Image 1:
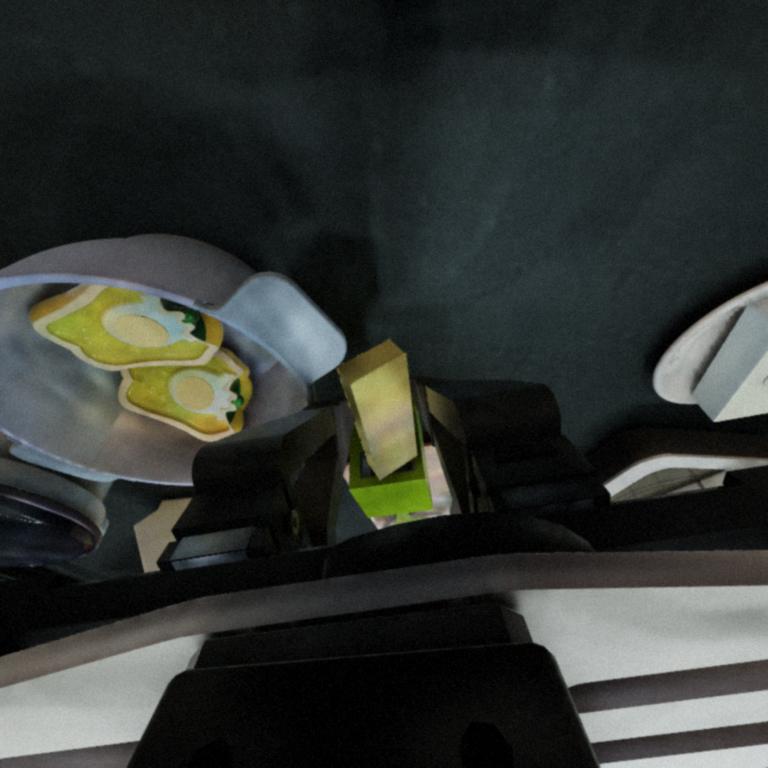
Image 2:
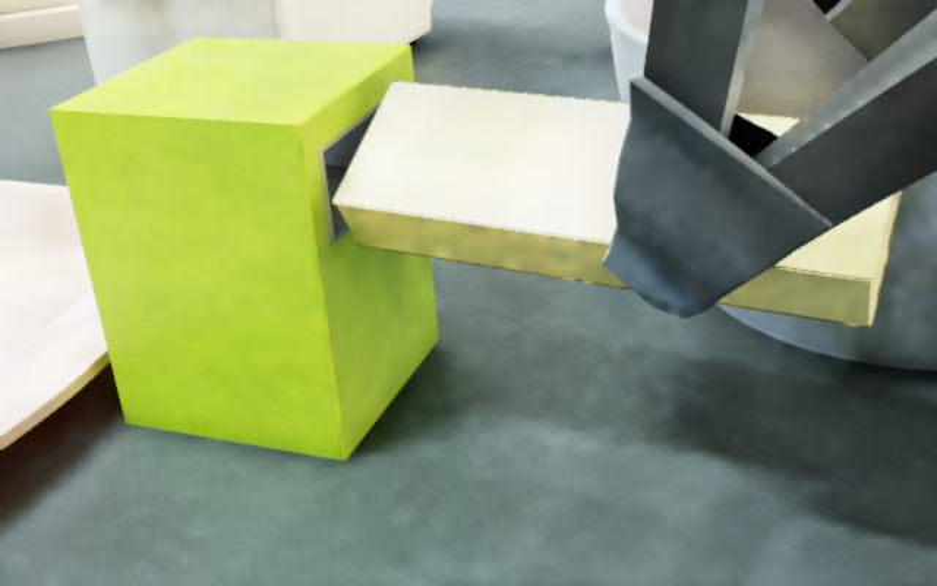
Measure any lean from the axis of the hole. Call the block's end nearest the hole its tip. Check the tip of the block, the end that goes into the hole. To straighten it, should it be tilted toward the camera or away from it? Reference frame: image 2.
Toward the camera
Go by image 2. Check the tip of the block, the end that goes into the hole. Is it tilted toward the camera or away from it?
Away from it
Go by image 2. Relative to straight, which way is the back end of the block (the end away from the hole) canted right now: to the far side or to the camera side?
Camera side
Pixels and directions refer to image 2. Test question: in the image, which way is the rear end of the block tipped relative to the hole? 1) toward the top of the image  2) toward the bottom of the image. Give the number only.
2
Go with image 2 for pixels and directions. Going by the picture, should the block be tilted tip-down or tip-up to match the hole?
tip-down
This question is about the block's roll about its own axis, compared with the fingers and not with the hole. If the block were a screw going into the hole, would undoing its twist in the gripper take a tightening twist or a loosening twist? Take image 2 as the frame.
It would take a tightening twist of 28 degrees.
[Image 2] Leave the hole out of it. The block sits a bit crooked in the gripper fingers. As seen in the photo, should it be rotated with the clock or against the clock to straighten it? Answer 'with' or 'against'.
with
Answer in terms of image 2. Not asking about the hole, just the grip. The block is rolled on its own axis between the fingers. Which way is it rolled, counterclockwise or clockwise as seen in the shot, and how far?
Counterclockwise, 28°
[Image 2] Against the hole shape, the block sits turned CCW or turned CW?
CCW
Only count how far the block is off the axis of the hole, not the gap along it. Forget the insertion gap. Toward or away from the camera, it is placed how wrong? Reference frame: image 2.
Too much toward the camera
